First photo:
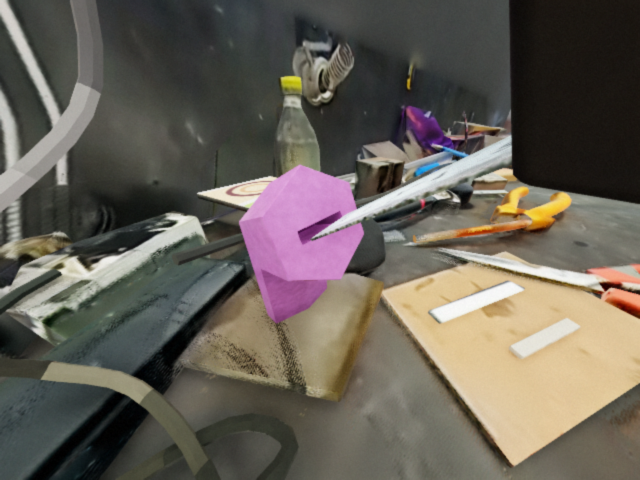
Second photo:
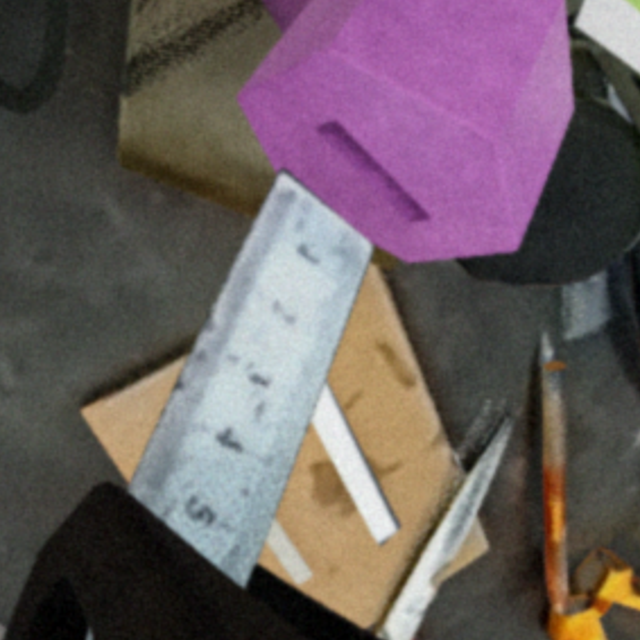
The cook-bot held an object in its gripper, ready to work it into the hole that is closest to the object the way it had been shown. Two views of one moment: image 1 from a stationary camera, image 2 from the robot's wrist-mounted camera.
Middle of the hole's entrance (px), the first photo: (322, 226)
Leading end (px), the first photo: (329, 227)
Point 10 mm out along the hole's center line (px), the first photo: (337, 226)
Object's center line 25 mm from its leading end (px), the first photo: (379, 204)
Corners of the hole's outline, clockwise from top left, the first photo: (296, 231), (340, 210), (344, 222), (302, 245)
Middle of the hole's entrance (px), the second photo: (374, 174)
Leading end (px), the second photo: (330, 205)
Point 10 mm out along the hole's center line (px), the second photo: (347, 220)
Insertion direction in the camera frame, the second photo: [0.44, -0.78, 0.45]
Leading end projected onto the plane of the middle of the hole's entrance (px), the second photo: (361, 154)
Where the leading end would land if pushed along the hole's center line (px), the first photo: (313, 228)
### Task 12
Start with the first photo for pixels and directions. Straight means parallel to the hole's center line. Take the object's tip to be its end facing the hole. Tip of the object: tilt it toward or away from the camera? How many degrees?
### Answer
Toward, 4°
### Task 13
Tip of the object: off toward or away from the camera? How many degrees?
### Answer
Away, 4°
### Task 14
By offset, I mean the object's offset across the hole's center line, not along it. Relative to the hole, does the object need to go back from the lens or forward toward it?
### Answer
Back from the lens, 4.8 mm.
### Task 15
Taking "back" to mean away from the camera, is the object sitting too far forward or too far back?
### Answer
too far forward
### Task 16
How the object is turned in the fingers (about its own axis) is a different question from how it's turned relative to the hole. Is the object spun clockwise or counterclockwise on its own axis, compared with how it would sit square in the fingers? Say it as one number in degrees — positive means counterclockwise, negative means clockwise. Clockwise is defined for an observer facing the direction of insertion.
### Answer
7
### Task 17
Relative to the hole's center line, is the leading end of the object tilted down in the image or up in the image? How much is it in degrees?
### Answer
12 deg down
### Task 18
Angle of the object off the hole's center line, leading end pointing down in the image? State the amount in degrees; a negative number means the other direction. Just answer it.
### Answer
12
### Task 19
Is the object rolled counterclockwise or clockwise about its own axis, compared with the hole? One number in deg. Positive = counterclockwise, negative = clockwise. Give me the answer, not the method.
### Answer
6
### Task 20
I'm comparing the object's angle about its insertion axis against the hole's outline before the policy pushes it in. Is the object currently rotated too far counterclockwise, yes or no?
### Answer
Yes.
